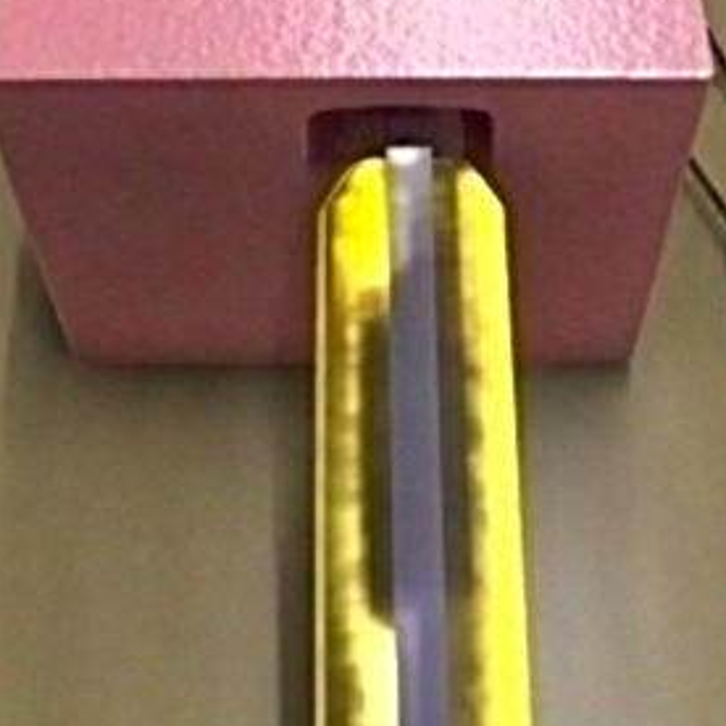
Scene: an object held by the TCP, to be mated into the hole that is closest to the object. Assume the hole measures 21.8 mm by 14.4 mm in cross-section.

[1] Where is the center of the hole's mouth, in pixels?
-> (400, 145)

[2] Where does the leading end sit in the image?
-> (410, 178)

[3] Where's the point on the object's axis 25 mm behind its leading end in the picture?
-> (415, 397)

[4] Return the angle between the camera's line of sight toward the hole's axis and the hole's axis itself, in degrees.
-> 53

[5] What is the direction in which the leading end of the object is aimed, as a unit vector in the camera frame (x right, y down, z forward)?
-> [-0.03, -0.85, 0.53]

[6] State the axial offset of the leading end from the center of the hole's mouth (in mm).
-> 8

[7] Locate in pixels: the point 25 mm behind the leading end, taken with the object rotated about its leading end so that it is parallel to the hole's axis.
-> (414, 389)

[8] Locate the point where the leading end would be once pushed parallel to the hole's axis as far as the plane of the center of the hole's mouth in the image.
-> (409, 117)

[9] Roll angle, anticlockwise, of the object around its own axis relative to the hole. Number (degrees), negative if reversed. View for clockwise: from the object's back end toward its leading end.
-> +2

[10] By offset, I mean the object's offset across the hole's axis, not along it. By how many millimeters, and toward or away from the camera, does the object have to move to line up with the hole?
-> 5 mm away from the camera.

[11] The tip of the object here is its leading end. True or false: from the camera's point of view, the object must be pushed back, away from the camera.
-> True

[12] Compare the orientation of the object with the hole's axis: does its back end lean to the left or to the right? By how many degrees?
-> 0°

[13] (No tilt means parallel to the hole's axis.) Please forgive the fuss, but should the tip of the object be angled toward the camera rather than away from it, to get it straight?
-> No

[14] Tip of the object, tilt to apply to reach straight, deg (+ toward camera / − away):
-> -4°
